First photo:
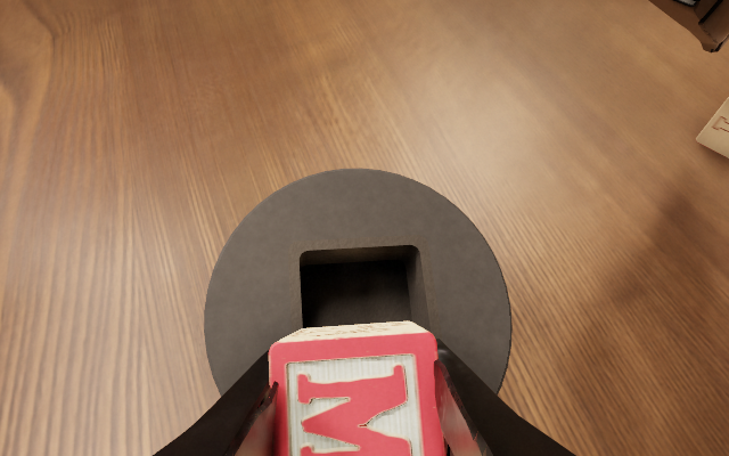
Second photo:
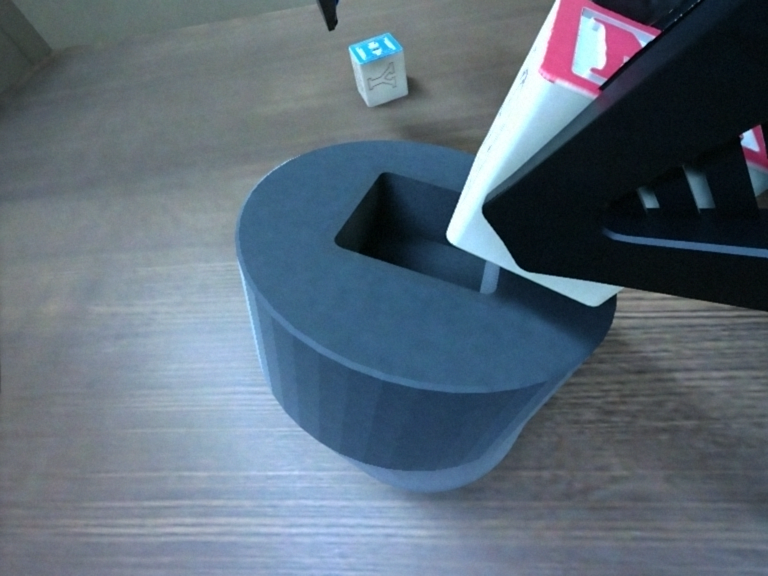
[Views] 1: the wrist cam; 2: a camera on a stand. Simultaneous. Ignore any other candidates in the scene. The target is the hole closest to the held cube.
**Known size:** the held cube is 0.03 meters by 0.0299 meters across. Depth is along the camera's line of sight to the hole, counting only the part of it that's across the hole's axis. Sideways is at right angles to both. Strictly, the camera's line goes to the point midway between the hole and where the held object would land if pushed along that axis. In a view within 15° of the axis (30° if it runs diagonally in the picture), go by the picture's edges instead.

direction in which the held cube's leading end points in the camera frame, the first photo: [0.00, 0.15, 0.99]
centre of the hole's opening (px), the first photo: (366, 308)
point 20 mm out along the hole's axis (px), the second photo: (451, 141)
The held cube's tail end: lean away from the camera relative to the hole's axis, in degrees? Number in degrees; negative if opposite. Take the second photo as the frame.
-9
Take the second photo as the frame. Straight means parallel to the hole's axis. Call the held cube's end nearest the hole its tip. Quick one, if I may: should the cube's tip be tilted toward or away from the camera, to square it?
Toward
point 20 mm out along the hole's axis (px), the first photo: (378, 297)
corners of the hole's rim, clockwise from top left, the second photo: (383, 170), (509, 206), (494, 297), (329, 244)
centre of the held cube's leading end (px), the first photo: (360, 388)
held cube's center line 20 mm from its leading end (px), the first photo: (358, 409)
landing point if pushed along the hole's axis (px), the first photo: (354, 386)
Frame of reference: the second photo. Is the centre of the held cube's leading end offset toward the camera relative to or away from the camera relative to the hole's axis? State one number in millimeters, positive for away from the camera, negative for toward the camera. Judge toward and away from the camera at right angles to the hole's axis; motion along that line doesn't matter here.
-4.0
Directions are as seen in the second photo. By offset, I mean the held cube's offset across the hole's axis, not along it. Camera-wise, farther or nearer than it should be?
Nearer
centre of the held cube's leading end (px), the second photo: (531, 221)
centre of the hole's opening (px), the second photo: (429, 223)
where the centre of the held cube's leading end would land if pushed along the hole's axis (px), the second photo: (511, 261)
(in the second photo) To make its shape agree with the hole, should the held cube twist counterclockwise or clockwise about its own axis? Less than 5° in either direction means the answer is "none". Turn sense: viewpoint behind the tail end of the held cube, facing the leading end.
none
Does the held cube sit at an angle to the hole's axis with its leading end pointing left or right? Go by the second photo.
left
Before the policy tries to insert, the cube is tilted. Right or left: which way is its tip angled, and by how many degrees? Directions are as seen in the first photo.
Right, 9 degrees
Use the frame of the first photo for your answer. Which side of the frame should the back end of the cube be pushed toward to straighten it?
Right
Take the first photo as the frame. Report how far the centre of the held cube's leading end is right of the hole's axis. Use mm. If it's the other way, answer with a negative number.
-3.2
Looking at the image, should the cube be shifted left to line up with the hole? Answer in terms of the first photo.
No
